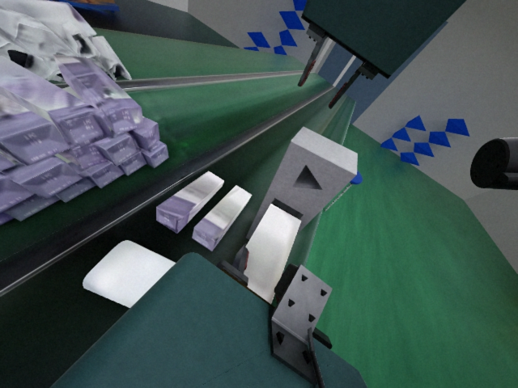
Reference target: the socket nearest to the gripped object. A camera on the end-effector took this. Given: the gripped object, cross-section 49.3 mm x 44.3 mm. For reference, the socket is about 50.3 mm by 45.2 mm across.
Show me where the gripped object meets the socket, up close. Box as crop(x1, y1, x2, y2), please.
crop(210, 170, 370, 330)
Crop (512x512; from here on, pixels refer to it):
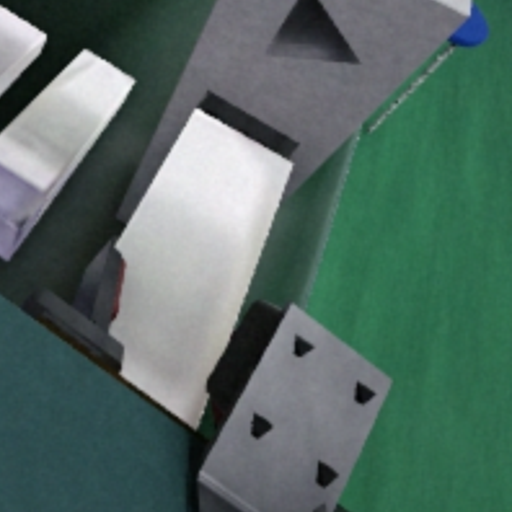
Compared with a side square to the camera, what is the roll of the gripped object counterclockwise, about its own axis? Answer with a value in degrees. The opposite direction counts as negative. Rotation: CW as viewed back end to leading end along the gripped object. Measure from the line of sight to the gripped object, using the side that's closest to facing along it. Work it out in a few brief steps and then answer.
Across its leading end, its midline runs from (182, 133) to (273, 185)
Square to the camera, that would run from (181, 136) to (275, 183)
So it's rolled about 6° clockwise
Answer: -6
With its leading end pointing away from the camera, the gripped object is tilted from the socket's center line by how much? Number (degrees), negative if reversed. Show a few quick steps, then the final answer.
Leading end at (227, 159)
50 mm back along its center line: (184, 247)
If it were straight, that would be at (184, 243)
The difference has a component of 3.6 px away from the camera
At about 1.18 px/mm, that's 3.6 / 1.18 = 3.1 mm
Its back end leans asin(3.1 / 50) = 4° that way, so its leading end points toward the camera
Answer: -4
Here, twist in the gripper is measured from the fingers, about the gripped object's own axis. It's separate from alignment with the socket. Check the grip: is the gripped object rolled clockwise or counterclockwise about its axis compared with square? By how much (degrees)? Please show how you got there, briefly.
Across its leading end, its midline runs from (182, 133) to (273, 185)
Square in the fingers, that would run from (187, 127) to (266, 190)
So it's rolled about 14° counterclockwise
Answer: Counterclockwise, 14°
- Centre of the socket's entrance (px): (234, 142)
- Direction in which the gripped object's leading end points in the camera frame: [0.45, -0.63, 0.63]
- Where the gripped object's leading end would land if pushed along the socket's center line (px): (237, 138)
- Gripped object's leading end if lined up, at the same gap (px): (224, 162)
